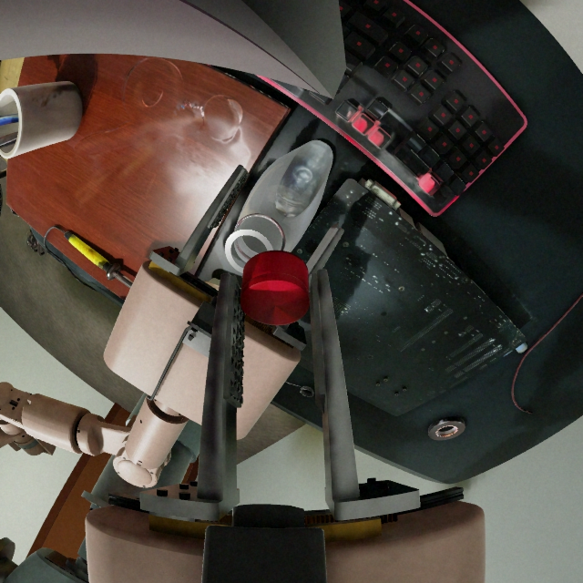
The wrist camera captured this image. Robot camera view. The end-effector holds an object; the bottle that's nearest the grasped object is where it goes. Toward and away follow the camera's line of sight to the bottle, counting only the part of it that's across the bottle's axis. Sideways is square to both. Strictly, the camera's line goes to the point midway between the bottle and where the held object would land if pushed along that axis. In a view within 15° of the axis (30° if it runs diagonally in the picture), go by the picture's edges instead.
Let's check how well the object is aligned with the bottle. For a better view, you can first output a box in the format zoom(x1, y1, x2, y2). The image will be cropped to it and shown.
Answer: zoom(200, 190, 370, 360)
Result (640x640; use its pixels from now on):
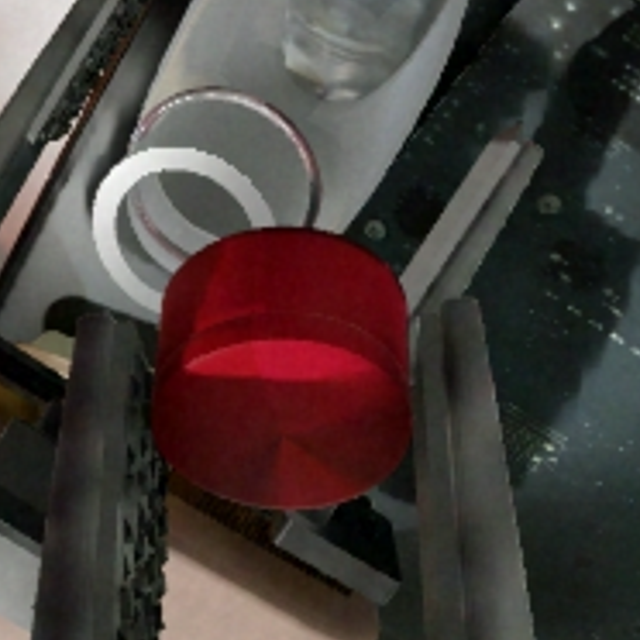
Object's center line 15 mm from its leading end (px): [283, 415]
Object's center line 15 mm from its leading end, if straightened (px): [254, 389]
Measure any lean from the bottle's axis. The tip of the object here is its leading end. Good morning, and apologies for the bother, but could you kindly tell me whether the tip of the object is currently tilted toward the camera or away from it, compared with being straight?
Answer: Toward
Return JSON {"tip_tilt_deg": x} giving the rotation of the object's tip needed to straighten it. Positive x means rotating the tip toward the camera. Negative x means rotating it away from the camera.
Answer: {"tip_tilt_deg": -7}
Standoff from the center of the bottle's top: 7.9 mm
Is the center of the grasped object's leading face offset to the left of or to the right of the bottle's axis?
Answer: Right
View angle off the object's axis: 45°
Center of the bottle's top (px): [183, 237]
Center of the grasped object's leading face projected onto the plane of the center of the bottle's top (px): [300, 290]
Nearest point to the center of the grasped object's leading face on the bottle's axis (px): [163, 266]
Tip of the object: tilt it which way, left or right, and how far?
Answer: 17° to the right
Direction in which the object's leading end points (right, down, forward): [-0.01, -0.74, 0.67]
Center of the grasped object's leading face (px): [286, 321]
